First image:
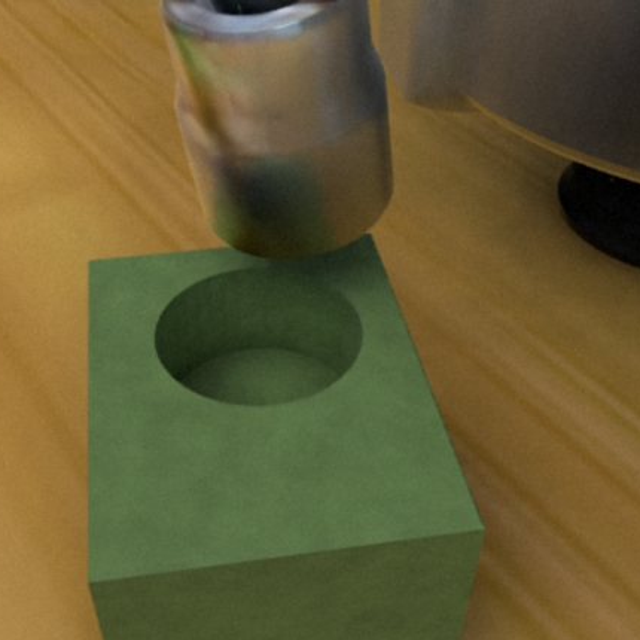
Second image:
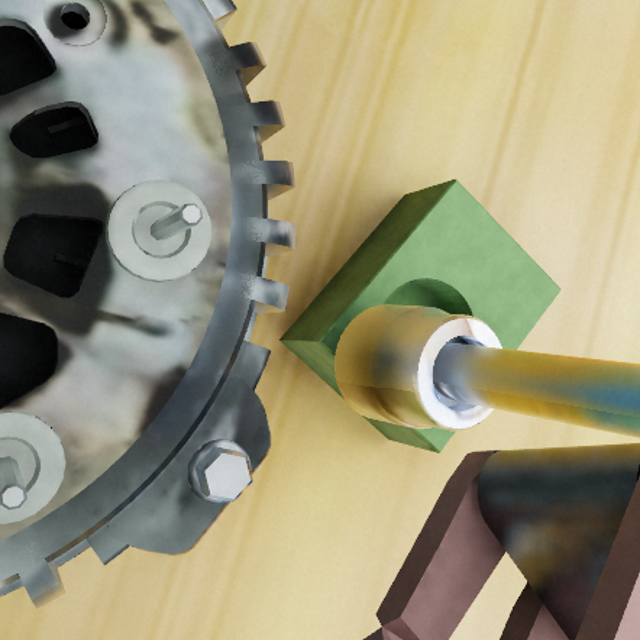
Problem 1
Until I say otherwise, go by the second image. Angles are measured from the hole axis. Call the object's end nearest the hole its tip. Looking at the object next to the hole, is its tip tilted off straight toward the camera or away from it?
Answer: Its tip is tilted off toward the camera.
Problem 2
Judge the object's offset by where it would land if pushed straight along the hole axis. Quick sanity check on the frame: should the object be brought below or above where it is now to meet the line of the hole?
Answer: Above
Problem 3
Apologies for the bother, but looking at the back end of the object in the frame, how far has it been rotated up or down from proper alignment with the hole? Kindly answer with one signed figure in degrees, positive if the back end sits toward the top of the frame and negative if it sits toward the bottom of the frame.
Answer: -2.3°
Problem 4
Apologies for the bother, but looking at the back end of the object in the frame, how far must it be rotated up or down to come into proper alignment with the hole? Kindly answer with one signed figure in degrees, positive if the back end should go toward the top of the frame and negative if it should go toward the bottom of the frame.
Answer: +2.3°
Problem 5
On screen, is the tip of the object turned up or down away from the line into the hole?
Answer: up
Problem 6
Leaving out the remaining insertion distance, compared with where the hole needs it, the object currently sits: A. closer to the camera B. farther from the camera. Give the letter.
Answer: A
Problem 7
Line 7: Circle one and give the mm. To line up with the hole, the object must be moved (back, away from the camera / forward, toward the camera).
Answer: Back, away from the camera, 18.1 mm
